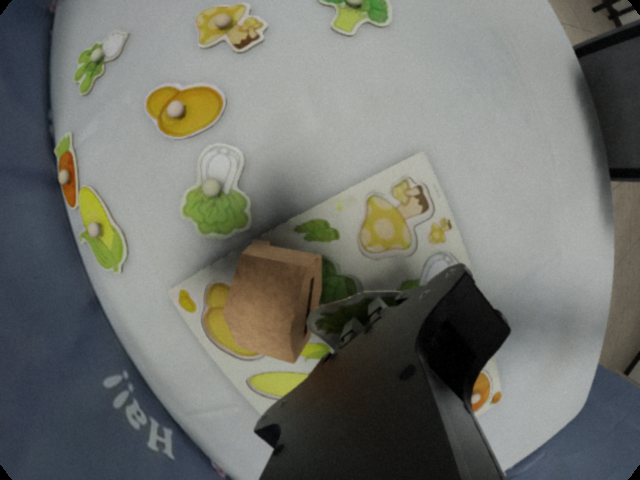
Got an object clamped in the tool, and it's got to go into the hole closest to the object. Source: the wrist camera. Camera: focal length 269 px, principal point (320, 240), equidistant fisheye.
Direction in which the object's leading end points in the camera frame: [-0.97, -0.14, 0.21]
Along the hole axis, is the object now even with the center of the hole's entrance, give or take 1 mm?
Yes
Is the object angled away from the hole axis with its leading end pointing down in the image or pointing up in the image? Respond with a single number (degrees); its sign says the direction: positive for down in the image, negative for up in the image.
1
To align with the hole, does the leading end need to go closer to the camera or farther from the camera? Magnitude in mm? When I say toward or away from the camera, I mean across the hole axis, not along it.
Hard to tell from this view: probably between 1.0 mm closer and 11.0 mm farther. I'd look again from closer, or from another side.
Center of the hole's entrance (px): (308, 308)
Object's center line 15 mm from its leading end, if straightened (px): (333, 325)
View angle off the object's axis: 78 degrees
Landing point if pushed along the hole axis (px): (305, 319)
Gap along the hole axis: 0.8 mm
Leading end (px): (307, 319)
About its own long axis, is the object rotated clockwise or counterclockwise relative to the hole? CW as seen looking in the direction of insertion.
Clockwise
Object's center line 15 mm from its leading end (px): (333, 324)
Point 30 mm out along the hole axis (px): (361, 319)
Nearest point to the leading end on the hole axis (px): (310, 308)
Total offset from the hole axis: 6.5 mm
